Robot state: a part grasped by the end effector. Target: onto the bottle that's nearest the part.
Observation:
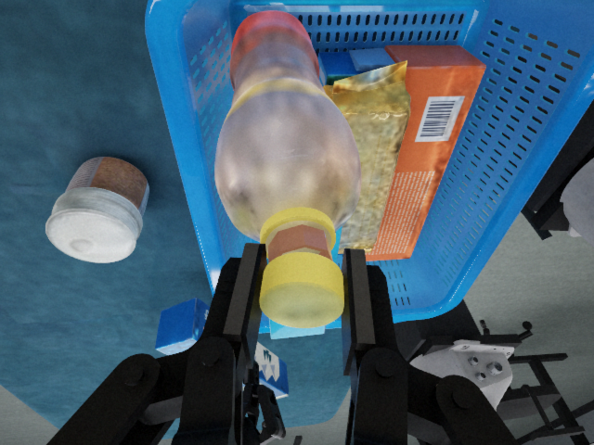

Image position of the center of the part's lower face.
x=302, y=276
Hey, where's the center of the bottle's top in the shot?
x=301, y=266
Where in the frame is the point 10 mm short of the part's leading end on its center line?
x=301, y=299
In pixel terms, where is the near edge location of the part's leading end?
x=299, y=250
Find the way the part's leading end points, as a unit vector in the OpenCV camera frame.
[0.05, -0.70, 0.71]
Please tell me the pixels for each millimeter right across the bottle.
2.7
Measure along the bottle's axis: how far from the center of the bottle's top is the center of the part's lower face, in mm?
2.8 mm
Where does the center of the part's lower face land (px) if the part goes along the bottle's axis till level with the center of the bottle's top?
x=302, y=269
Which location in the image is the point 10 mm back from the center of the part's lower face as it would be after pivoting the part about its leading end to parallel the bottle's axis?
x=306, y=299
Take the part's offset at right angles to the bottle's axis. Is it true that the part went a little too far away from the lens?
Yes
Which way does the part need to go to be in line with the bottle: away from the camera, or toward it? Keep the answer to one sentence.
It needs to go toward the camera.
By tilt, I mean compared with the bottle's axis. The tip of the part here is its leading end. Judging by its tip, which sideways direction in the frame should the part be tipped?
Left
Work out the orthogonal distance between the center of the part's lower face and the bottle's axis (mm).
2.3
